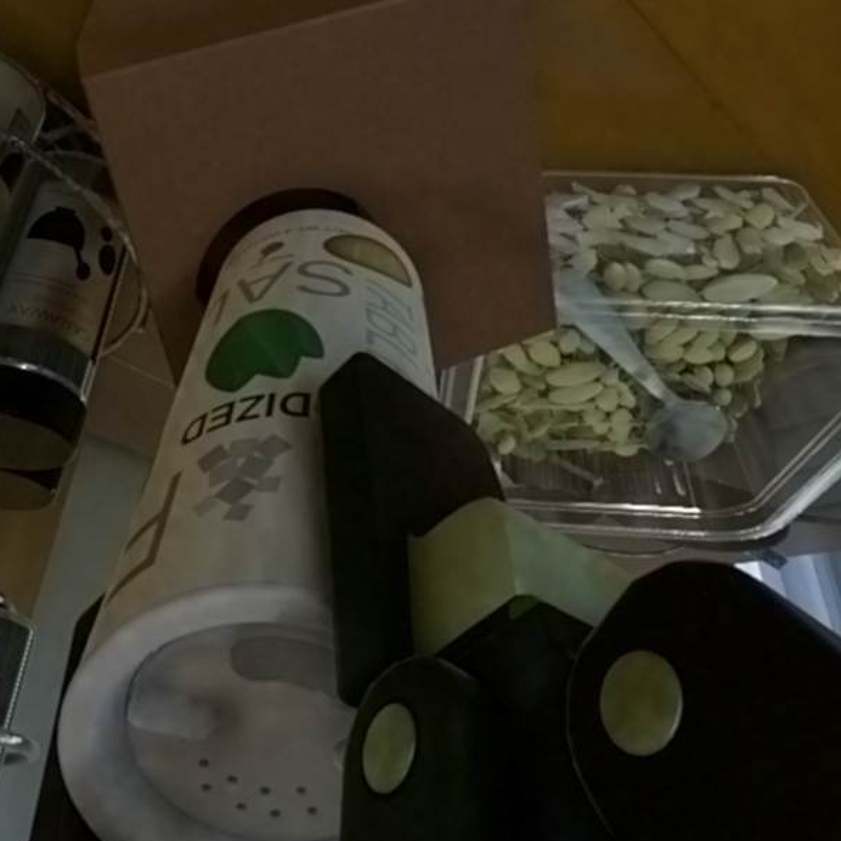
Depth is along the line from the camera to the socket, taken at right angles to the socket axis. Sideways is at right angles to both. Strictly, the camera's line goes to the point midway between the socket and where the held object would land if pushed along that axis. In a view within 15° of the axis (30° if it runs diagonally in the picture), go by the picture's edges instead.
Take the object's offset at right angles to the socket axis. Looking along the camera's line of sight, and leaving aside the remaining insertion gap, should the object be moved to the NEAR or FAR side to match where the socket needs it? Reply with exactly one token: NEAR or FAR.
NEAR
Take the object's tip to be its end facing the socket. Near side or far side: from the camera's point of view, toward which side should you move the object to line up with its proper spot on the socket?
Near side
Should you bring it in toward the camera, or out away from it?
In toward the camera
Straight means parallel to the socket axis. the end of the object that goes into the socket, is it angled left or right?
right
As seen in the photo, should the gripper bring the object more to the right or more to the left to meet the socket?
It should bring it more to the left.
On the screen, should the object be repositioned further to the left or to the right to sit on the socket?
It should be repositioned further to the left.
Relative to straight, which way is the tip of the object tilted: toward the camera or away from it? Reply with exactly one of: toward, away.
away
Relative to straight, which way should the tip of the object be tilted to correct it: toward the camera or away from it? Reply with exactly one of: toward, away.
toward
